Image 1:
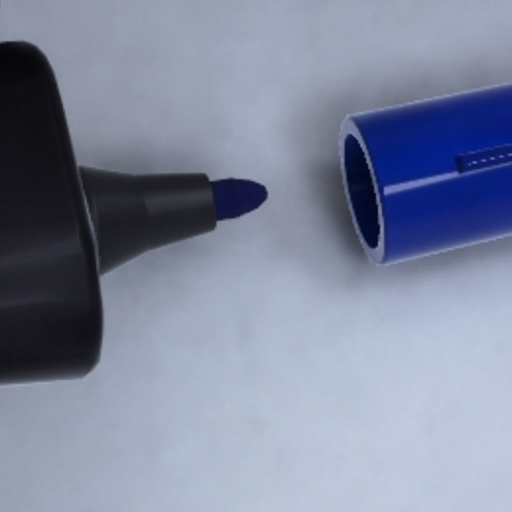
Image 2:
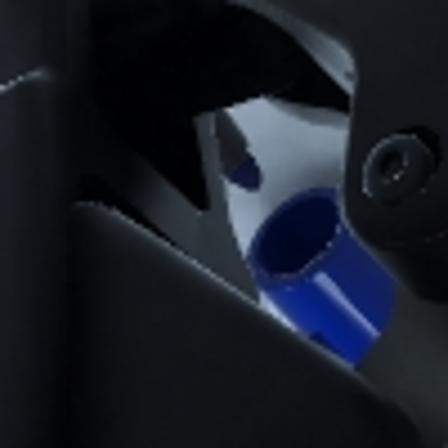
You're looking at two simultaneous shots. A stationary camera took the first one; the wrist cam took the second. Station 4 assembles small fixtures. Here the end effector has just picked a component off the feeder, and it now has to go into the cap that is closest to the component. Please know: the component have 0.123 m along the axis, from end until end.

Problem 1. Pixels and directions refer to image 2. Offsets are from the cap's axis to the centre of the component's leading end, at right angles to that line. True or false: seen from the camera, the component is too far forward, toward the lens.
True
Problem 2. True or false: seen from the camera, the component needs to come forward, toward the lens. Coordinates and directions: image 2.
False
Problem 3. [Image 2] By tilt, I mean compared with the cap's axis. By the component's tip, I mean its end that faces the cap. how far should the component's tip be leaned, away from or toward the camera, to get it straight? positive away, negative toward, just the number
-4.5°
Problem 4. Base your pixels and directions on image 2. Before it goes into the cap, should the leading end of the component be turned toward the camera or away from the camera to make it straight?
toward
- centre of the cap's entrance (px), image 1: (361, 191)
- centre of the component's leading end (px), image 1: (267, 192)
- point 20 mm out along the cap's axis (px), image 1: (194, 228)
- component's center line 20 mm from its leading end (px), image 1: (96, 220)
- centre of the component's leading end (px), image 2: (258, 187)
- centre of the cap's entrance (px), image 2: (297, 235)
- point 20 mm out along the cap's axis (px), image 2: (209, 138)
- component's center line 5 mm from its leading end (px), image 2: (236, 164)
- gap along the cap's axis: 11.0 mm
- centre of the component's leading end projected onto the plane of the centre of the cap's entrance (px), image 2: (306, 241)
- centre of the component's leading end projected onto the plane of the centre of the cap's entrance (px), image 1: (359, 172)
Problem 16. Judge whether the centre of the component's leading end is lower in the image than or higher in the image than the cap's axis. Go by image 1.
higher
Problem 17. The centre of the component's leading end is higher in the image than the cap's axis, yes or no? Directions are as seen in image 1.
yes
